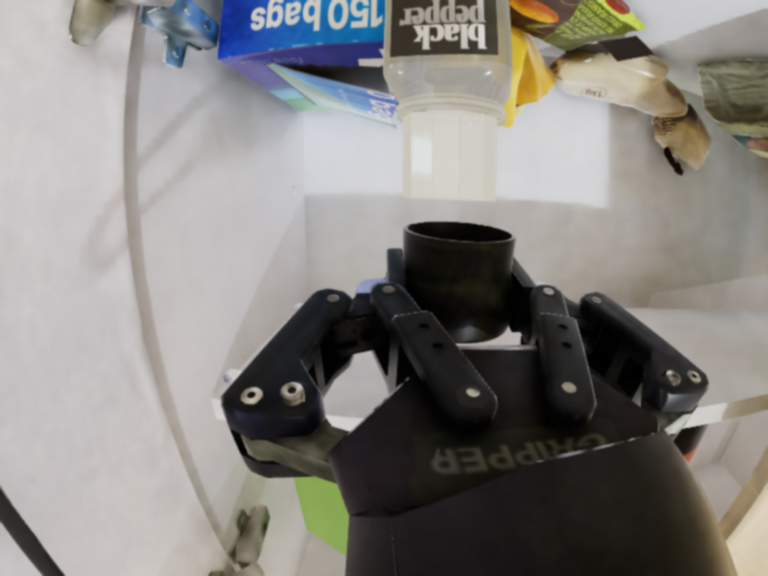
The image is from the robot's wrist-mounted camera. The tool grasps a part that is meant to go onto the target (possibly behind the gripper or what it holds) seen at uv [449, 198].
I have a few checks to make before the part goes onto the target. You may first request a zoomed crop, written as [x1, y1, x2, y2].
[330, 160, 550, 380]
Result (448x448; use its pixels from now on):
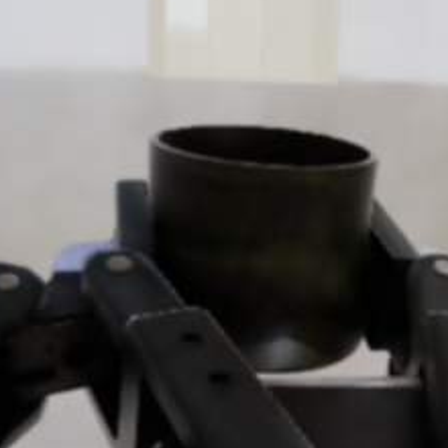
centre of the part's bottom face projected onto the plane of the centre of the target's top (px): (267, 81)
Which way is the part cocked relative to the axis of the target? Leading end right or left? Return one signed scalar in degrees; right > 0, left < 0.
+1
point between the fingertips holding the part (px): (241, 215)
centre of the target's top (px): (243, 78)
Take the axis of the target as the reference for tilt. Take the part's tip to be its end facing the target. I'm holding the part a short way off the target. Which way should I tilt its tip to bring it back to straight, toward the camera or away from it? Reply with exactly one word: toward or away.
away
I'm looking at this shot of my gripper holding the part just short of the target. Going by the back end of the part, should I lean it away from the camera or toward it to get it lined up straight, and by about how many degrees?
Toward the camera, 3°
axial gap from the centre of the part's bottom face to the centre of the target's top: 12.4 mm
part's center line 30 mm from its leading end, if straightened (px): (257, 285)
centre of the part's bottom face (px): (264, 142)
